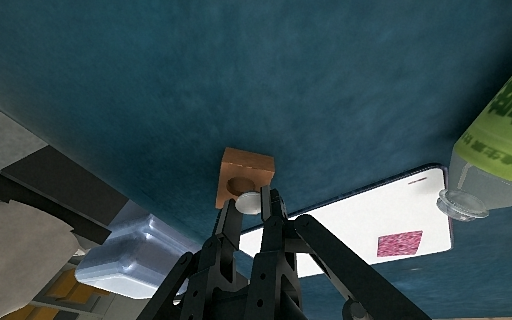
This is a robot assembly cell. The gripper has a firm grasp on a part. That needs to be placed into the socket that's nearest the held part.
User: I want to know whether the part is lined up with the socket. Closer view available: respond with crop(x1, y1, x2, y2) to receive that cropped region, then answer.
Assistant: crop(190, 140, 290, 240)
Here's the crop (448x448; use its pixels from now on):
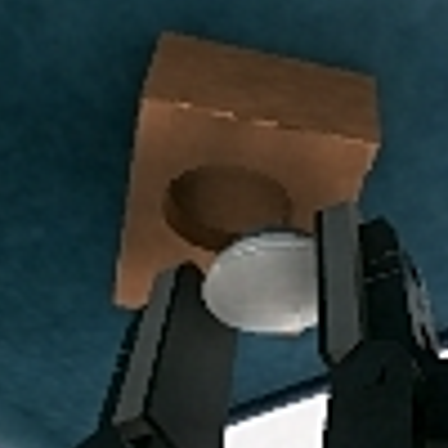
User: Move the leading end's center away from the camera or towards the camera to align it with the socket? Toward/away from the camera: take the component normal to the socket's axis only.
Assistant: away
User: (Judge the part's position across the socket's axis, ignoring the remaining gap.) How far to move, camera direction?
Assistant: 5.5 mm away from the camera.
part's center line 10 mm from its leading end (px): [277, 297]
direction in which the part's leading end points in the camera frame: [-0.08, -0.64, 0.76]
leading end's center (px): [274, 255]
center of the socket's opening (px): [228, 212]
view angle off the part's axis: 53°
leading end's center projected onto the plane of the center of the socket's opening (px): [278, 200]
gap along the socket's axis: 15.0 mm
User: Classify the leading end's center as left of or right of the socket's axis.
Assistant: right
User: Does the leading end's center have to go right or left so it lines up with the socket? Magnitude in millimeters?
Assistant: left, 10.8 mm
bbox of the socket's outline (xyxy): [161, 164, 294, 255]
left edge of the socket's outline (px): [161, 204]
